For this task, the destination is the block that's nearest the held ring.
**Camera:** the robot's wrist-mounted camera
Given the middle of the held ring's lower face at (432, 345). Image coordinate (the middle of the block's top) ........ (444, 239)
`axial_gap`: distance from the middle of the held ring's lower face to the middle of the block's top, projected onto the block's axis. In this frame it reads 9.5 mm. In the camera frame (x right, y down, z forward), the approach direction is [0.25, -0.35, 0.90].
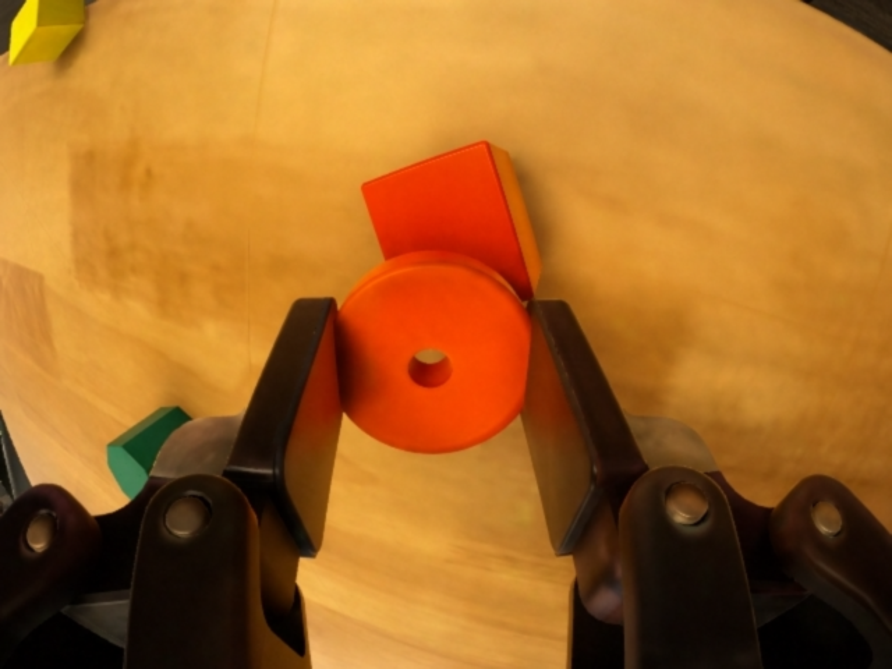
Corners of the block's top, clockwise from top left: (356, 184), (486, 137), (535, 300), (407, 331)
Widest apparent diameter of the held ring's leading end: 193 px
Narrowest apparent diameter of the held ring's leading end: 176 px
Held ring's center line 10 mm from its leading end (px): (433, 370)
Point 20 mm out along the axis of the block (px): (411, 258)
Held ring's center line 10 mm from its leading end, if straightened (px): (415, 367)
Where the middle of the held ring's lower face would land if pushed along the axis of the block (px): (444, 329)
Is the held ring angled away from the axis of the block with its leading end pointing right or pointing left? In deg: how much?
Left, 17°
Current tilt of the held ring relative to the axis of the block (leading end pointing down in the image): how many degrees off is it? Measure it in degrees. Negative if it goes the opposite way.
-2
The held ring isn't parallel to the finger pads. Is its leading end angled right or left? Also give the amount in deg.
0°
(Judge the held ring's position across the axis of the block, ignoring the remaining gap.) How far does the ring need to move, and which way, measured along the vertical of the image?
19 mm toward the top
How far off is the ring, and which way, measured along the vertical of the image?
19 mm toward the bottom
